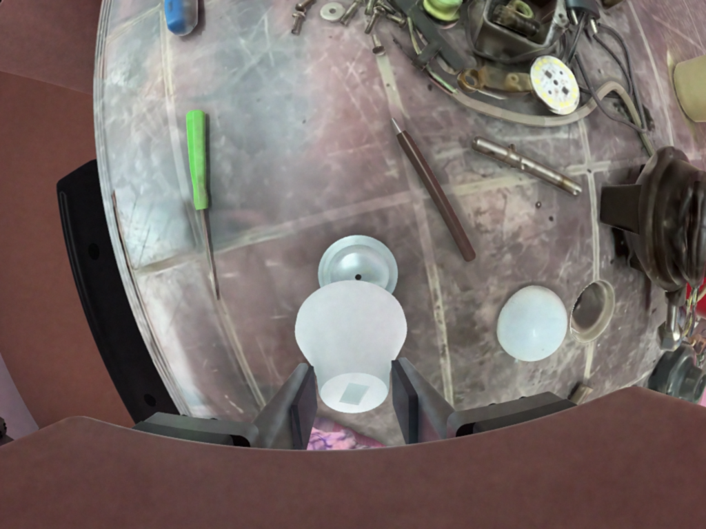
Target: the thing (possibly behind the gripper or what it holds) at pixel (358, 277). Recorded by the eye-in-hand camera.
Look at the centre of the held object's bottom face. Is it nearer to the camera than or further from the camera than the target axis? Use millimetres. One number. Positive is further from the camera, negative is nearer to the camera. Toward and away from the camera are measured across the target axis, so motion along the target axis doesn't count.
18.0
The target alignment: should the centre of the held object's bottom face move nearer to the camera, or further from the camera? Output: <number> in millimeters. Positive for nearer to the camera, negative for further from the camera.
18.0
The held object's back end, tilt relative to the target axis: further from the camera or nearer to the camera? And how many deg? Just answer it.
Further, 15 deg
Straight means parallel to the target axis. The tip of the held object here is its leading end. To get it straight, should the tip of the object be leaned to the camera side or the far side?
Lean it 15° to the far side.
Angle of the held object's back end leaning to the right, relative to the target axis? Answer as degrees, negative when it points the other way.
1
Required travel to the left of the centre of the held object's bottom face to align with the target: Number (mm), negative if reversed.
-5.3
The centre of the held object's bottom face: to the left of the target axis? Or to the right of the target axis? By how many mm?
Left, 5.3 mm
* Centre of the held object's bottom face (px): [350, 325]
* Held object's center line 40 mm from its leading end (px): [353, 382]
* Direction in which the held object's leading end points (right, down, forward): [-0.04, -0.46, 0.89]
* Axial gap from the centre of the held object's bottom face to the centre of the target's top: 30.9 mm
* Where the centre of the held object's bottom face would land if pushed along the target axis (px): [350, 305]
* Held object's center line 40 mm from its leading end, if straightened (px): [350, 364]
